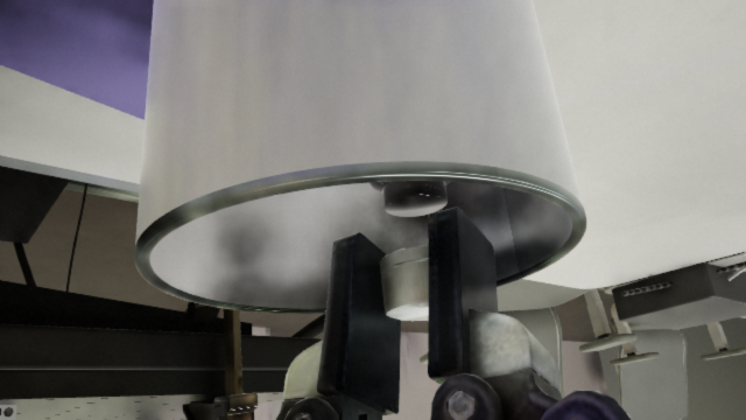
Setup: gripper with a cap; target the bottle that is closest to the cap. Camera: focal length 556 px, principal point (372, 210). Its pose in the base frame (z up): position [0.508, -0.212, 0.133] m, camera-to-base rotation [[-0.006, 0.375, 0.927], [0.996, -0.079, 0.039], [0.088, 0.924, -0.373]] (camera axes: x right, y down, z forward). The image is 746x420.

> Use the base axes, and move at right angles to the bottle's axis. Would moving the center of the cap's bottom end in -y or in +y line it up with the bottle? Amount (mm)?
-y, 0.3 mm
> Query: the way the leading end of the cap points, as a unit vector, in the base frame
[0.01, 0.01, -1.00]
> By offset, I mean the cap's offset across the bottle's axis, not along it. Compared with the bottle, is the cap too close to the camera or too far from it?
Too far
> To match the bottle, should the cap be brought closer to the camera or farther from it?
Closer
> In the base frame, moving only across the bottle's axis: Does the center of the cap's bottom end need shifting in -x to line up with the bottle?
Yes
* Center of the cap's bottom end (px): (422, 258)
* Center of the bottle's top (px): (416, 205)
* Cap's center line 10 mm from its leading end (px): (427, 297)
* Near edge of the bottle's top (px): (414, 192)
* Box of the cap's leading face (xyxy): [379, 243, 466, 271]
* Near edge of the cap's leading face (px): (421, 244)
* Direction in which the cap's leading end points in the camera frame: [-0.08, -0.92, 0.39]
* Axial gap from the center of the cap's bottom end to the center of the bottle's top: 13.3 mm
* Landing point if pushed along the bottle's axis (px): (416, 209)
